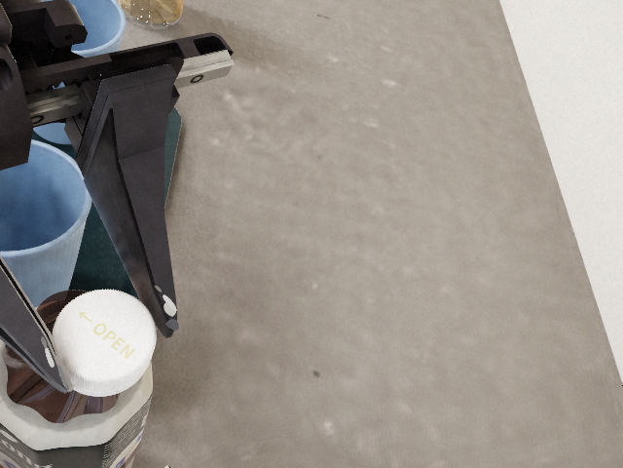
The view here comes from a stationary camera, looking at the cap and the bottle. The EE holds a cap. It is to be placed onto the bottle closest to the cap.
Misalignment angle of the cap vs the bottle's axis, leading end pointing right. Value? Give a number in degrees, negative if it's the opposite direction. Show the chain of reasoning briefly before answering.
Leading end at [102, 350]
10 mm back along its center line: [105, 338]
If it were straight, that would be at [104, 336]
The difference has a component of 1.1 px right
At about 3.44 px/mm, that's 1.1 / 3.44 = 0.3 mm
Its top leans asin(0.3 / 10) = 2° that way, so its leading end points left
So: -2

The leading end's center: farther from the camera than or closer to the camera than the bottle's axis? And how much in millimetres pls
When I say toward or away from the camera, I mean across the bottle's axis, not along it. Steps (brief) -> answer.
Leading end at [102, 350], bottle at [72, 321]
Gap along the axis ≈ 2.9 mm
Pushed straight on, it lands at [102, 354]
Its miss has a component of 32.8 px closer to the camera
Scale that way ≈ 2.82 px/mm
Offset = 32.8 / 2.82 = 11.6 mm
So: closer, 11.6 mm
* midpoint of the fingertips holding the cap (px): [120, 364]
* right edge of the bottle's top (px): [111, 321]
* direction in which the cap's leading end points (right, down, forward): [-0.34, 0.50, 0.79]
